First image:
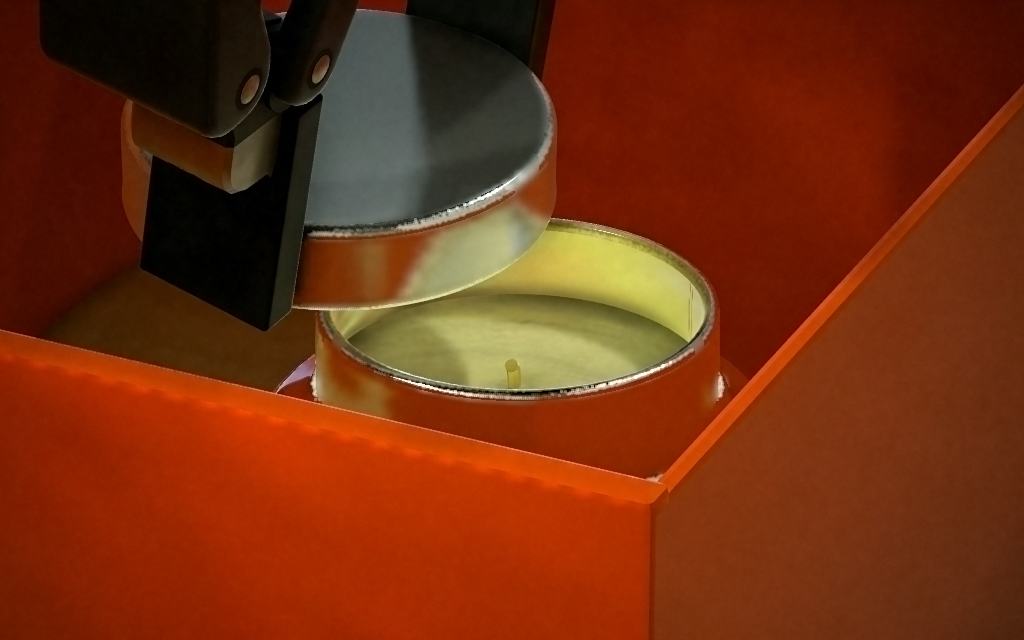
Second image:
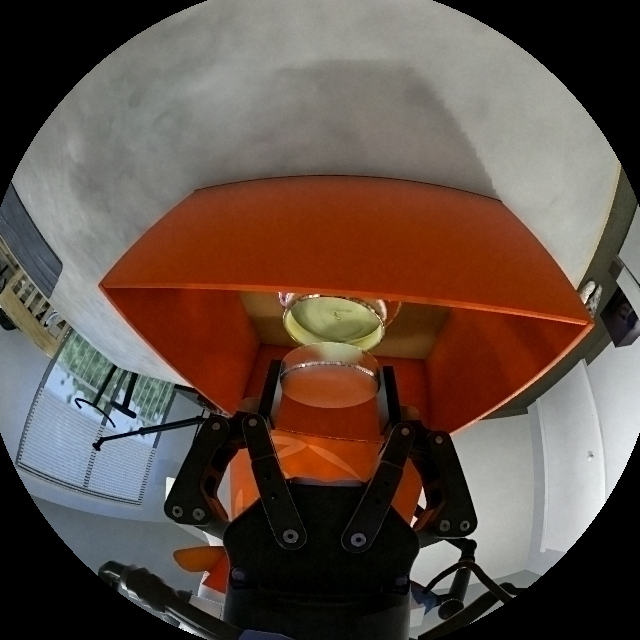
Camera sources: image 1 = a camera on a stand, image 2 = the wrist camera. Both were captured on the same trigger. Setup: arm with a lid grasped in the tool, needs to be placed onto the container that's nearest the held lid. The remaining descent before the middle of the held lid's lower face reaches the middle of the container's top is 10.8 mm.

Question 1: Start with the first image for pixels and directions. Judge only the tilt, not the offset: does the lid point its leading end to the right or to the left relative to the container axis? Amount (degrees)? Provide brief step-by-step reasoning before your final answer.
Leading end at (339, 191)
10 mm back along its center line: (339, 133)
If it were straight, that would be at (338, 129)
The difference has a component of 0.9 px to the right
At about 6.88 px/mm, that's 0.9 / 6.88 = 0.1 mm
Its rear end leans asin(0.1 / 10) = 1° that way, so its leading end points to the left
=> left, 1°
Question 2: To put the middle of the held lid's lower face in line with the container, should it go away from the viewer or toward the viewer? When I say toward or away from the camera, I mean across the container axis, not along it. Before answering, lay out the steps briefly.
The first image: leading end at (339, 191), container at (517, 300)
The second image: leading end at (330, 371), container at (333, 331)
Let g be the gap along the axis, d the offset away from the first image's camera, and s the offset to the right in the first image
s ≈ -25.9 mm
In the first image it looks 15.8 mm out along the axis: 0.9 g + 0.45 d + 0.01 s = 15.8
In the second image it looks 2.3 mm across the axis (right is positive): -0.83 d - 0.55 s = 2.3
Solving: g = 10.6 mm, d = 14.4 mm
=> toward
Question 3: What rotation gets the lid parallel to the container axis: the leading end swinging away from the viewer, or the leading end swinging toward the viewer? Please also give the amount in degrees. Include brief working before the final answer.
Leading end at (339, 191)
10 mm back along its center line: (339, 133)
If it were straight, that would be at (338, 129)
The difference has a component of 3.7 px toward the viewer
At about 2.79 px/mm, that's 3.7 / 2.79 = 1.3 mm
Its rear end leans asin(1.3 / 10) = 7° that way, so its leading end points away from the viewer
=> toward, 7°
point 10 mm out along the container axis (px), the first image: (518, 237)
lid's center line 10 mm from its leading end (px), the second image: (329, 385)
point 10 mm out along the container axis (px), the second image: (330, 346)
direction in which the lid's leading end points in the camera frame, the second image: [0.05, -0.73, 0.68]
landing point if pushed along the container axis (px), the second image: (332, 357)
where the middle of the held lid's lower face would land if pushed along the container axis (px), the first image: (340, 257)
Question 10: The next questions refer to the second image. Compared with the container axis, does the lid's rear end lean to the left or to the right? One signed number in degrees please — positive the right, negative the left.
6
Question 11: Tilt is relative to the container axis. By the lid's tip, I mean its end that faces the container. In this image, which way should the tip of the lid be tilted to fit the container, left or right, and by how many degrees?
Right, 6 degrees
